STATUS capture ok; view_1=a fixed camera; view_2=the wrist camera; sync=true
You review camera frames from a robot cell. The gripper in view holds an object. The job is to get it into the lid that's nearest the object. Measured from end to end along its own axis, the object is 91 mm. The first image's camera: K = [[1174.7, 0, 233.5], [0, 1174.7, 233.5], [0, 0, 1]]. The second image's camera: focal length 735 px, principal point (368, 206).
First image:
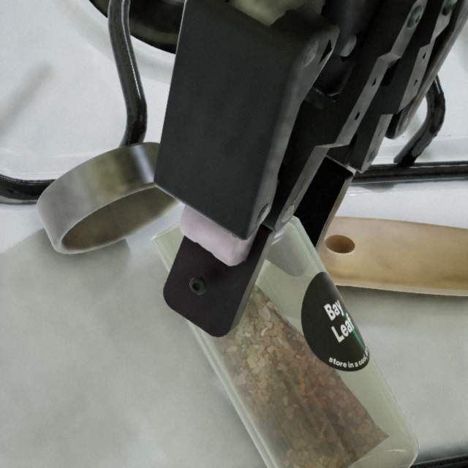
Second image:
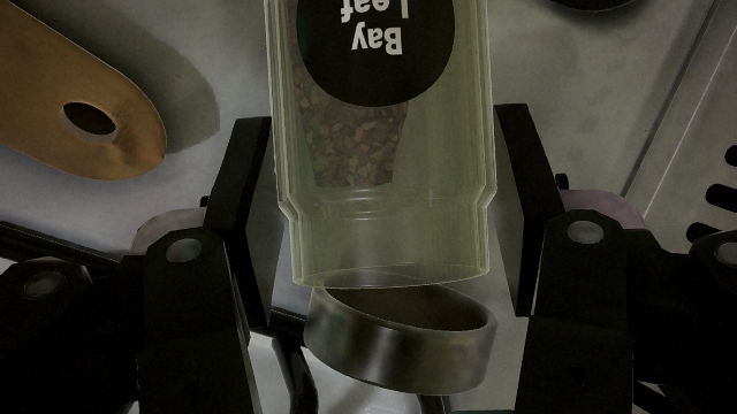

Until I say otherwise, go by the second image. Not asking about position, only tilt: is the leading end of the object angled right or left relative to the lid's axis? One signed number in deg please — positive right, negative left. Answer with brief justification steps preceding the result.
Leading end at (390, 275)
50 mm back along its center line: (375, 17)
If it were straight, that would be at (446, 15)
The difference has a component of 71.6 px left
At about 5.31 px/mm, that's 71.6 / 5.31 = 13.5 mm
Its rear end leans asin(13.5 / 50) = 16° that way, so its leading end points right
=> 16
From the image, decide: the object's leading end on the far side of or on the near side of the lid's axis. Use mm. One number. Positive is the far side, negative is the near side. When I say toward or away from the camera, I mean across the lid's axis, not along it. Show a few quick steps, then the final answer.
The second image: leading end at (390, 275), lid at (406, 298)
The first image: leading end at (208, 207), lid at (121, 219)
Let g be the gap along the axis, d the offset away from the second image's camera, and s the offset to the right in the second image
s ≈ -4.2 mm
In the second image it looks 3.6 mm out along the axis: 0.96 g + 0.27 d = 3.6
In the first image it looks 23.8 mm across the axis (right is positive): -0.81 d - 0.59 s = 23.8
Solving: g = 11.2 mm, d = -26.3 mm
=> -26.3
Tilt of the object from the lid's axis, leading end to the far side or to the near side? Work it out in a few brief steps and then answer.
If it were straight, the object would be seen about 76° from end-on
It's seen about 83° from end-on
Its rear end leans 83 - 76 = 7° to the far side, so its leading end points to the near side
=> Near side
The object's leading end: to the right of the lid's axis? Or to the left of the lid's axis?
Left
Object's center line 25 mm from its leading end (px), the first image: (250, 283)
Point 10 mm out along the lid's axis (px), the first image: (136, 248)
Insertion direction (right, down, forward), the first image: [-0.44, -0.87, 0.23]
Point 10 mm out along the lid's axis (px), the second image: (415, 257)
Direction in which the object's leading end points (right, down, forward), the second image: [0.06, 1.00, 0.02]
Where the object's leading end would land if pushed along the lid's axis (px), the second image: (379, 329)
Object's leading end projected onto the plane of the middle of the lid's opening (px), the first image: (191, 173)
